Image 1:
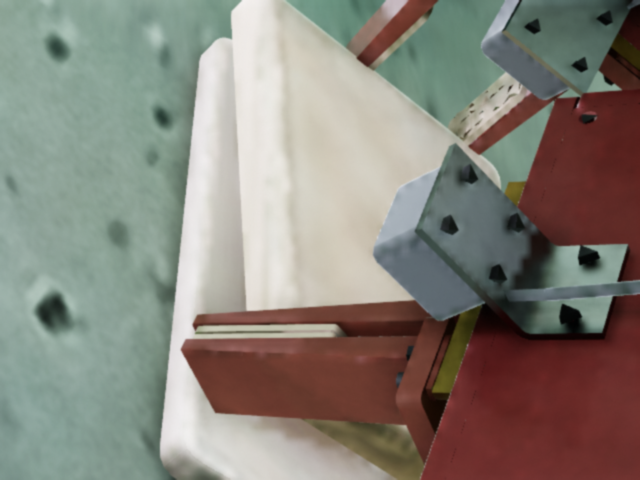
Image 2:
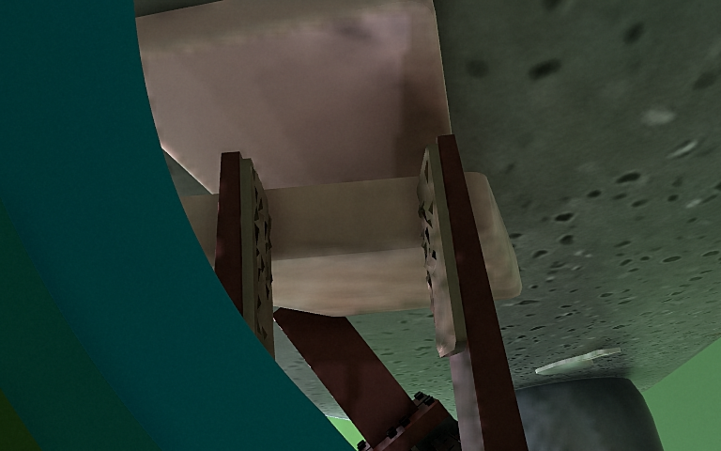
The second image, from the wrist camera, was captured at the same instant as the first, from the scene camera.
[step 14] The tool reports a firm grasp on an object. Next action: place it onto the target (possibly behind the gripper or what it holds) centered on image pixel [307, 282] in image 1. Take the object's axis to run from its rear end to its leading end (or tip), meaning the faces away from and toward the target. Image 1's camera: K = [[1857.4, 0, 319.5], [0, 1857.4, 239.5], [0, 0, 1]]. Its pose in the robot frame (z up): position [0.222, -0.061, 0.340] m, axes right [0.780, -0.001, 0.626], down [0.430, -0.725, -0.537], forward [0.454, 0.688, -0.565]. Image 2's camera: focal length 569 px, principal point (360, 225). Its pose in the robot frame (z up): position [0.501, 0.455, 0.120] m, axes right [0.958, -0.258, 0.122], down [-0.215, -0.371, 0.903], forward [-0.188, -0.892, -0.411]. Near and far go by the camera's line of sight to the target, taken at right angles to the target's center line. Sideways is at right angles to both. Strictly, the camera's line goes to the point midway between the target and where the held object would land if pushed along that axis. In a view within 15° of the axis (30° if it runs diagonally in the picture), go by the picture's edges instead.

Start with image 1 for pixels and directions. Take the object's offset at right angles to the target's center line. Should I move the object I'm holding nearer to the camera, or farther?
I should move it nearer.
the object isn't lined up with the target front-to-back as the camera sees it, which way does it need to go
forward, toward the camera
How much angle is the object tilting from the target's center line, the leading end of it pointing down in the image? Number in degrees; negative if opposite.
-1
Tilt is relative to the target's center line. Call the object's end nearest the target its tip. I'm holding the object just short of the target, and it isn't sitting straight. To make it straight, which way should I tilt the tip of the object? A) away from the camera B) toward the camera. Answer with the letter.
B
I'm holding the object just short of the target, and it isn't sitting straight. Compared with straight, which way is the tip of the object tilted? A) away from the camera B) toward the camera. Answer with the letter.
A
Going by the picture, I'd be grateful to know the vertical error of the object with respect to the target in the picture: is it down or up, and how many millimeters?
Down, 3.8 mm
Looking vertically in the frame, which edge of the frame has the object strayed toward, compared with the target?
The bottom edge
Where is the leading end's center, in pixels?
(355, 259)
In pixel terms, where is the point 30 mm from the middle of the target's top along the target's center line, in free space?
(375, 224)
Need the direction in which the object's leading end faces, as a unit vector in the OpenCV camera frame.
[-0.57, 0.47, 0.68]
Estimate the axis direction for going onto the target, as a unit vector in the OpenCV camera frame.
[-0.63, 0.54, 0.57]
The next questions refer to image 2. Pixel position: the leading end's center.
(362, 241)
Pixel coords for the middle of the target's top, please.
(343, 199)
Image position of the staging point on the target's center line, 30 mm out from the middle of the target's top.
(354, 285)
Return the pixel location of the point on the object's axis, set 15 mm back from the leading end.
(366, 288)
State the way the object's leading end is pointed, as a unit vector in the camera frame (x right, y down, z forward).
[-0.09, -0.95, 0.28]
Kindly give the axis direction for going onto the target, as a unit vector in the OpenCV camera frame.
[-0.12, -0.90, 0.41]
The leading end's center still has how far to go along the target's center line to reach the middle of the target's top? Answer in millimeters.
16.1 mm
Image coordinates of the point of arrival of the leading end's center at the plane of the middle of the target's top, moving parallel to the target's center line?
(356, 197)
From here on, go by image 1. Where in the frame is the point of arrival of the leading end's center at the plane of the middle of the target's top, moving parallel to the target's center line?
(319, 289)
